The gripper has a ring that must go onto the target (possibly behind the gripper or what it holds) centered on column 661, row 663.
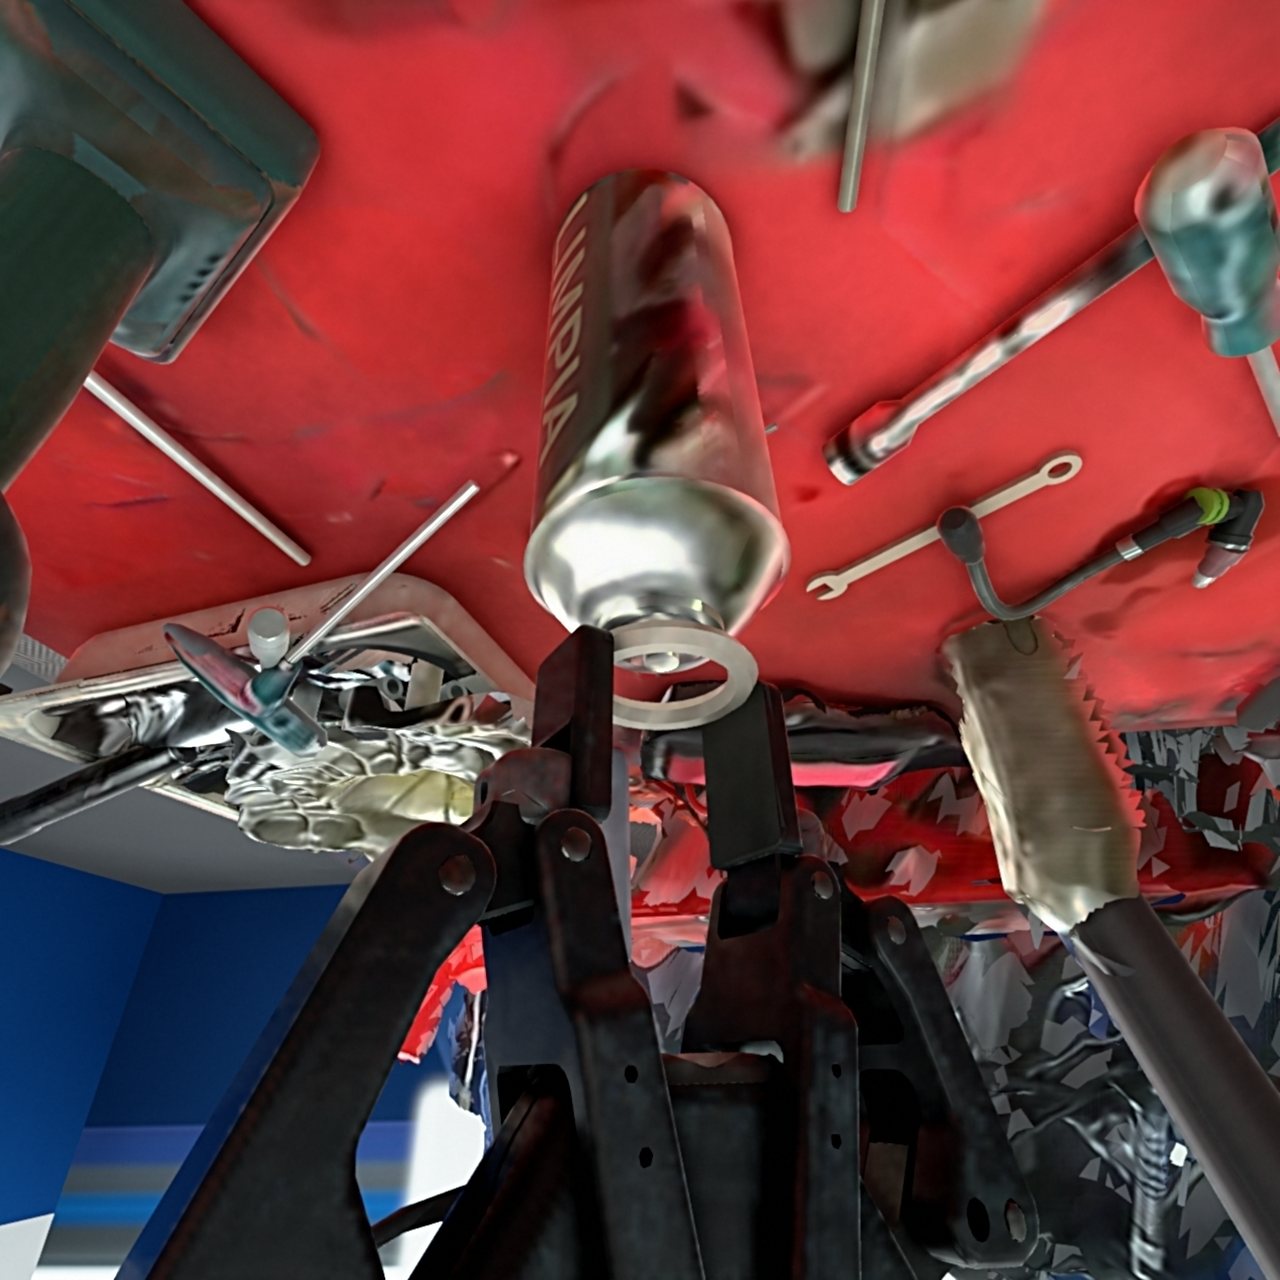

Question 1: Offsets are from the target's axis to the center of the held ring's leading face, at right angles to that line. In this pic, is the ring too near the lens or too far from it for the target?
Too near

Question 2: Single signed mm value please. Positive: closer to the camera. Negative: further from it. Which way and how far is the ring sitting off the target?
3.9
